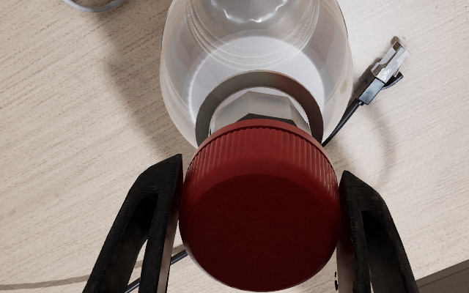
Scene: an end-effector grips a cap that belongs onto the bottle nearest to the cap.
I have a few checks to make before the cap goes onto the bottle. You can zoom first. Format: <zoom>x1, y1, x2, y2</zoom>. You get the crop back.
<zoom>90, 0, 340, 250</zoom>
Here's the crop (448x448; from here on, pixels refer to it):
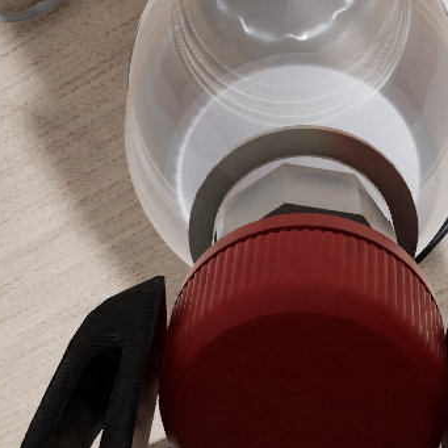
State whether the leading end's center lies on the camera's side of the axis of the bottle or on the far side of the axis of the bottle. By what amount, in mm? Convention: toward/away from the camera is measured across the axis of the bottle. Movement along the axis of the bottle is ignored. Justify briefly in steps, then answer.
Leading end at [306, 333], bottle at [306, 290]
Gap along the axis ≈ 15.9 mm
Pushed straight on, it lands at [302, 268]
Its miss has a component of 22.6 px towards the camera
Scale that way ≈ 6.76 px/mm
Offset = 22.6 / 6.76 = 3.3 mm
So: 3.3 mm to the camera's side
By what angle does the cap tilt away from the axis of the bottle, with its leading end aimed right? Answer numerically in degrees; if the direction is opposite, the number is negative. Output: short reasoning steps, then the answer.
Leading end at [306, 333]
10 mm back along its center line: [303, 383]
If it were straight, that would be at [308, 382]
The difference has a component of 5.1 px left
At about 9.41 px/mm, that's 5.1 / 9.41 = 0.5 mm
Its tail end leans asin(0.5 / 10) = 3° that way, so its leading end points right
So: 3
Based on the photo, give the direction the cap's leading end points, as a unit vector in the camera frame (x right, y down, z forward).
[0.07, -0.47, 0.88]
